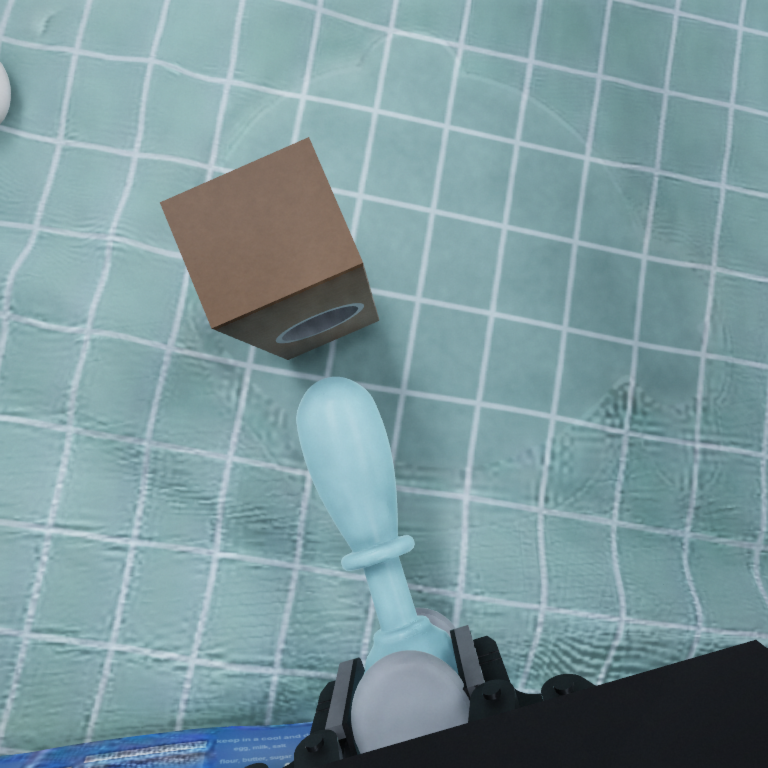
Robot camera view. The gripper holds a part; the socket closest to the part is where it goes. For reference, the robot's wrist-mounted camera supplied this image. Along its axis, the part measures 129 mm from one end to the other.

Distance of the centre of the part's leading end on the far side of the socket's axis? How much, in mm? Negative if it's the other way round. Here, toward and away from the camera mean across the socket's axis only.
-9.6

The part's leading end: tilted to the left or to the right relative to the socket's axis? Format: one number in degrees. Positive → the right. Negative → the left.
6

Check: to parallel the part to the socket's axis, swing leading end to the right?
no

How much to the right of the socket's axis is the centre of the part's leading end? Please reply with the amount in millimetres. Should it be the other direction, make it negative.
-6.6

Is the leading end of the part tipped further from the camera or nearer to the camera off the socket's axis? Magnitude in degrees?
further, 9°
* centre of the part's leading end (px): (325, 379)
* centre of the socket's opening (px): (320, 323)
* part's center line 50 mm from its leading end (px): (363, 507)
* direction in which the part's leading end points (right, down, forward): [-0.30, -0.93, 0.22]
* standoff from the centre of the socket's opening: 22.5 mm
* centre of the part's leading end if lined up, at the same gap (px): (342, 375)
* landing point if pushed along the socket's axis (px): (303, 325)
